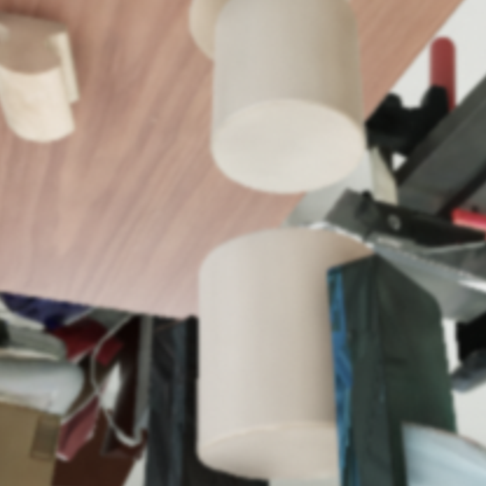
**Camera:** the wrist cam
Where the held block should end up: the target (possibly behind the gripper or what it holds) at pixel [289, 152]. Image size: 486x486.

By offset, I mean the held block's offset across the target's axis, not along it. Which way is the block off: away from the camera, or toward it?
toward
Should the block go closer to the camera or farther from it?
Farther
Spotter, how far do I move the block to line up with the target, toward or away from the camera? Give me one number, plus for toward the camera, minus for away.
-7.0 mm
